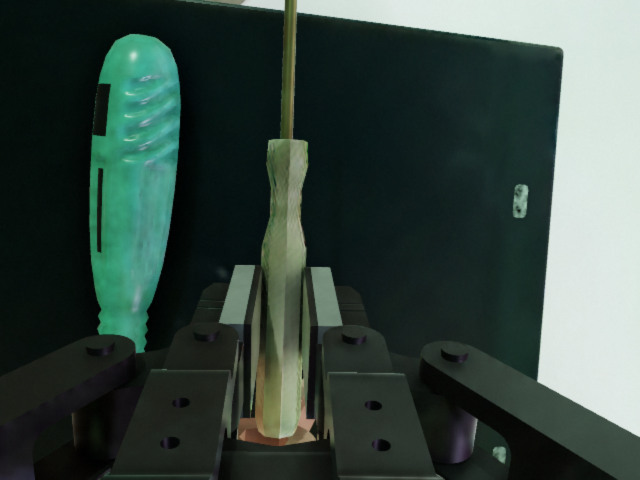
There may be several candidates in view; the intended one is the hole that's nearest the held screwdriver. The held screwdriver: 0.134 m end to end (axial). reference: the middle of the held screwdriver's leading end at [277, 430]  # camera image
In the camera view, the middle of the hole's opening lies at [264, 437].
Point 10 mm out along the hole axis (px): [268, 401]
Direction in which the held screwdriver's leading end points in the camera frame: [-0.03, 1.00, 0.06]
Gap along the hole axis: 2.1 mm
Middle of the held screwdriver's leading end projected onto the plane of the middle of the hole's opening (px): [276, 438]
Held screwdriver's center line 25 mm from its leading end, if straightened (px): [287, 337]

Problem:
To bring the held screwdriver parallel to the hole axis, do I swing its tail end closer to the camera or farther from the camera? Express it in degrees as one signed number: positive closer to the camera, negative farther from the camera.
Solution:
+2

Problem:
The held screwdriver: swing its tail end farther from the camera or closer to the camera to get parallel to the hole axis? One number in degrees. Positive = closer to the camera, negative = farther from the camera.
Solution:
+2

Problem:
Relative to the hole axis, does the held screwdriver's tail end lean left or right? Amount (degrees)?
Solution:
4° left

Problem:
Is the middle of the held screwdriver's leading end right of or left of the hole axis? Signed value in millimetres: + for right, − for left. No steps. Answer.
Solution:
+3.2
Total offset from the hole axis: 3.2 mm
